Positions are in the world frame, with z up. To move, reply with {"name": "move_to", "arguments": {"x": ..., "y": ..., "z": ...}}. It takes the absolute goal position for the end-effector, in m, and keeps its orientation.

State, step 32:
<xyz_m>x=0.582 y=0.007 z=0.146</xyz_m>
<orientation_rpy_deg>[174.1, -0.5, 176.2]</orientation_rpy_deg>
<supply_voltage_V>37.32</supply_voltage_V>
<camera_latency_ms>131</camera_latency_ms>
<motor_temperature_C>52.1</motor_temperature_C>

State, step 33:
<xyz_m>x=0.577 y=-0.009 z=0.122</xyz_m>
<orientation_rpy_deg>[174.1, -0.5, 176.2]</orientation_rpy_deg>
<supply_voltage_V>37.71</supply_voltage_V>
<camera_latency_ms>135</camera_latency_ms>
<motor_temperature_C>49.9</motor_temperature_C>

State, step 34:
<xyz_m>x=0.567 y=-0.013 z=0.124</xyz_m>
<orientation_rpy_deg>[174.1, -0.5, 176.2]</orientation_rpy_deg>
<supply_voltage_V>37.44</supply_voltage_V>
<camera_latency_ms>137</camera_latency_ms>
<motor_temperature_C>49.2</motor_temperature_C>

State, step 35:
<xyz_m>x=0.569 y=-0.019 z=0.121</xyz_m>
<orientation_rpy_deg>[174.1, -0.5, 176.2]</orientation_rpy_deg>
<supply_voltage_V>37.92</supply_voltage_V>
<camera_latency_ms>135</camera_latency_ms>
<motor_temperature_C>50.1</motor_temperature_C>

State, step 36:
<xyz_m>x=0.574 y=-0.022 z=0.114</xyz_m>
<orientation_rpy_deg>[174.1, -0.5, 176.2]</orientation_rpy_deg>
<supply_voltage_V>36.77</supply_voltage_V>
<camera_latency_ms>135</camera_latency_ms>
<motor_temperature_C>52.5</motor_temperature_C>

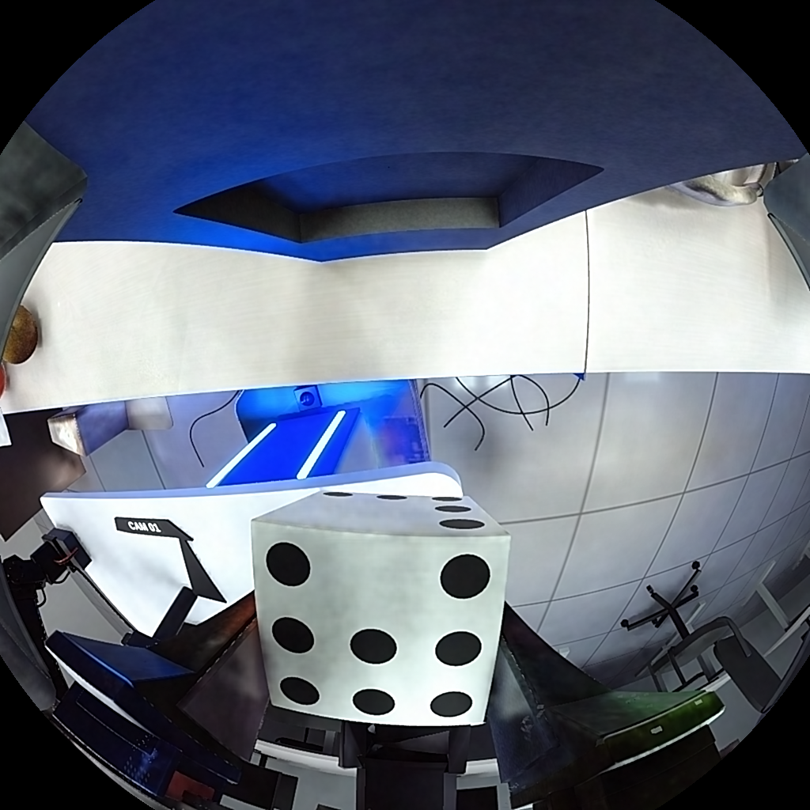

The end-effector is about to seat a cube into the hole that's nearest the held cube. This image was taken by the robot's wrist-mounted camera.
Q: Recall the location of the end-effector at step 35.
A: x=0.569 y=-0.019 z=0.121
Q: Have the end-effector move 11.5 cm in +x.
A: {"name": "move_to", "arguments": {"x": 0.689, "y": -0.022, "z": 0.114}}
